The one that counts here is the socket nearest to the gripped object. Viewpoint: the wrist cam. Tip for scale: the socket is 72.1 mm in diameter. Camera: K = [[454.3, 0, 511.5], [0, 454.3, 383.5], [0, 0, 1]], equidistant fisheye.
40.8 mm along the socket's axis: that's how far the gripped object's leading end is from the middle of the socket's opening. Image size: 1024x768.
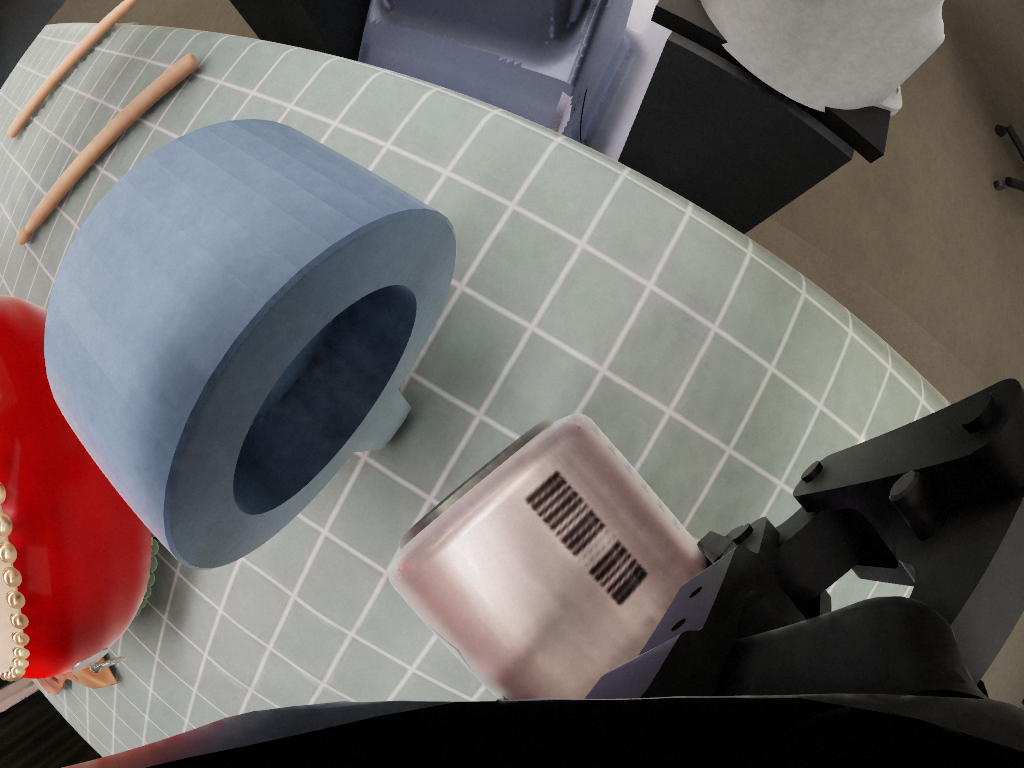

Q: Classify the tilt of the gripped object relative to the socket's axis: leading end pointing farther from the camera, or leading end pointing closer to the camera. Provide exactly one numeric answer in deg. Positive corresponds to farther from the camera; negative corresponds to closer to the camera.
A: 4

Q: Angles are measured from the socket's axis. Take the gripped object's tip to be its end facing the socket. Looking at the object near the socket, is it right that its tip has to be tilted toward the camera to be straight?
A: Yes

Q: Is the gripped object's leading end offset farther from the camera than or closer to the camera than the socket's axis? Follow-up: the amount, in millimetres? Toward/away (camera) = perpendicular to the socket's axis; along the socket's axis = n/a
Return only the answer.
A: Farther, 3.8 mm

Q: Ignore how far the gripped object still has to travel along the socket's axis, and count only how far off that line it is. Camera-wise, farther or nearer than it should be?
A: Farther

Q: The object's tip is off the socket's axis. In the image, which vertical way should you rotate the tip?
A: Down

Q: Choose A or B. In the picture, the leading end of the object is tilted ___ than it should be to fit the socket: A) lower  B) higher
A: B

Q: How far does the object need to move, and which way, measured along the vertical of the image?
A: 6.1 mm toward the bottom

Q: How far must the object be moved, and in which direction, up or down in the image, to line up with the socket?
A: 6.1 mm down

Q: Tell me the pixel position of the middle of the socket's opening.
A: (332, 405)

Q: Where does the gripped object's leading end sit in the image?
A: (473, 480)

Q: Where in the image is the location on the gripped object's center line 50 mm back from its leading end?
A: (597, 619)

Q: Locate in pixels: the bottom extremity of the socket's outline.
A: (256, 514)

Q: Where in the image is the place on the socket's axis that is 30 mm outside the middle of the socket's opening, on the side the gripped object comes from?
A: (424, 475)

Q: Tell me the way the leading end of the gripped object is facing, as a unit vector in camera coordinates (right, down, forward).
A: [-0.65, -0.75, 0.15]

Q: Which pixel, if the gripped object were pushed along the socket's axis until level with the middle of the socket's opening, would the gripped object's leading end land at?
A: (349, 389)

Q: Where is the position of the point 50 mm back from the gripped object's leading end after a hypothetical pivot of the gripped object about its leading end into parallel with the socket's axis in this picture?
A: (625, 580)
